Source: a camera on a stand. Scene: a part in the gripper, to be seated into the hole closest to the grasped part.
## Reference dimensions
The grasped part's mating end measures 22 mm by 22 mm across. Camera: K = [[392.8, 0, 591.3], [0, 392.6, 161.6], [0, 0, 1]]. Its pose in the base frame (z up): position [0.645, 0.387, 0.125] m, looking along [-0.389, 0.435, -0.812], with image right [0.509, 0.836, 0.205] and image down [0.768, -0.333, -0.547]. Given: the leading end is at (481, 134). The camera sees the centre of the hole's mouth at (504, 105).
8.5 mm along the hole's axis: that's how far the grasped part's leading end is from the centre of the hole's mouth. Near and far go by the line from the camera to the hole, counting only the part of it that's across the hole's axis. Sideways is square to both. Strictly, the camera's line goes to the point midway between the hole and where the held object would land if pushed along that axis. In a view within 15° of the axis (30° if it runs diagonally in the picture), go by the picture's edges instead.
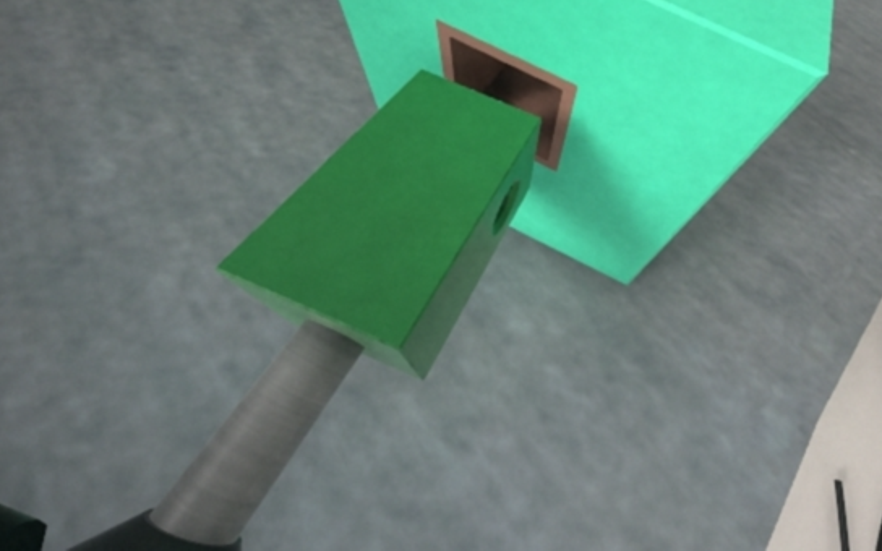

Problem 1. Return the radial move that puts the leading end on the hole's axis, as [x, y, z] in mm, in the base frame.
[-0.2, -0.2, 0.0]
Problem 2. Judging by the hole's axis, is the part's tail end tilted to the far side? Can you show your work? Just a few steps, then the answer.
If it were straight, the part would be seen about 60° from end-on
It's seen about 56° from end-on
Its tail end leans 60 - 56 = 4° to the near side, so its leading end points to the far side
=> no
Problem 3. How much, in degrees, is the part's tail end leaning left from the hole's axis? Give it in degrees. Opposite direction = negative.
-3
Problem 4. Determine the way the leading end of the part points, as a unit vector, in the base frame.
[-0.63, 0.77, -0.05]
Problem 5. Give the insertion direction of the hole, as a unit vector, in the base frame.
[-0.58, 0.82, 0.00]
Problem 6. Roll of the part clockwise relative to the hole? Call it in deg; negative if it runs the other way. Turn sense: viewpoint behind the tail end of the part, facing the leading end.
0
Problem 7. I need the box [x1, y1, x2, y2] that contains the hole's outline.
[449, 36, 562, 161]
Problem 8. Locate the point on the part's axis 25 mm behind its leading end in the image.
(398, 247)
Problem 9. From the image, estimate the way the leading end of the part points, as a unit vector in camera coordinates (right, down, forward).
[0.32, -0.72, 0.62]
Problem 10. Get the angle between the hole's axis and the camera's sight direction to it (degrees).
55
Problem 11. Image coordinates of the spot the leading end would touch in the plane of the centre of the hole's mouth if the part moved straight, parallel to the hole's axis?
(505, 105)
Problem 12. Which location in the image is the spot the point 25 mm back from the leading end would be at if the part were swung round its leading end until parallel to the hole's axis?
(390, 246)
